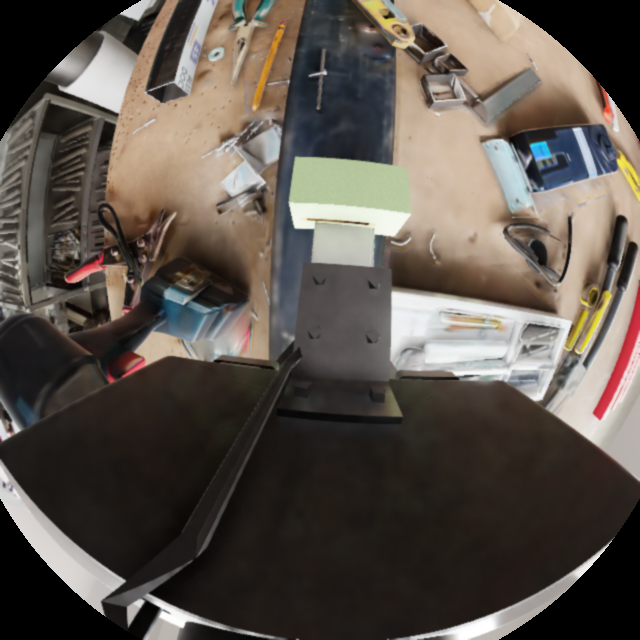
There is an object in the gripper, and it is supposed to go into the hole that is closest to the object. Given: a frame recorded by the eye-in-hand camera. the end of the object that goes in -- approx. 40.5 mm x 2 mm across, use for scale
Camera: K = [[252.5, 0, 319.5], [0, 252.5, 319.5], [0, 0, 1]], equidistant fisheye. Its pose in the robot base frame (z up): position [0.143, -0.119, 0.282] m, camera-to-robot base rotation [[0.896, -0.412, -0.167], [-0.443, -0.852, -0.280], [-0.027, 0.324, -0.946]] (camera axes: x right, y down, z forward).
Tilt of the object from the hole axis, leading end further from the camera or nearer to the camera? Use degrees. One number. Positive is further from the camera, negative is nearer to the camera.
-2
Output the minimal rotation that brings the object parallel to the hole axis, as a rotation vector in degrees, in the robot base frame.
[-2, 1, 0]
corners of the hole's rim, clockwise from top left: (306, 218), (369, 223), (368, 225), (306, 220)
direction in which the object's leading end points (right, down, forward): [0.07, -1.00, 0.02]
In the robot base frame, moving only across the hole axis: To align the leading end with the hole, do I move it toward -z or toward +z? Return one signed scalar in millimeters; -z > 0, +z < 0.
-1.4
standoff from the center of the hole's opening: 1.1 mm
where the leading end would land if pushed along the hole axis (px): (344, 222)
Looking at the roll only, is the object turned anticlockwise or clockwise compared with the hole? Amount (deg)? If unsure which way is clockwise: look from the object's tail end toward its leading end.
anticlockwise, 3°
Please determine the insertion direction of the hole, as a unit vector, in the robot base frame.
[0.46, 0.80, -0.38]
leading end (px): (344, 224)
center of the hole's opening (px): (338, 221)
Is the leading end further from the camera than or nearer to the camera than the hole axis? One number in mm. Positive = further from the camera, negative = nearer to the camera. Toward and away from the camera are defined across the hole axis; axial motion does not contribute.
1.7
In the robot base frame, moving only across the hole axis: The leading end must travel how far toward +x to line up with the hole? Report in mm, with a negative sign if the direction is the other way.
-3.8
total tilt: 2°
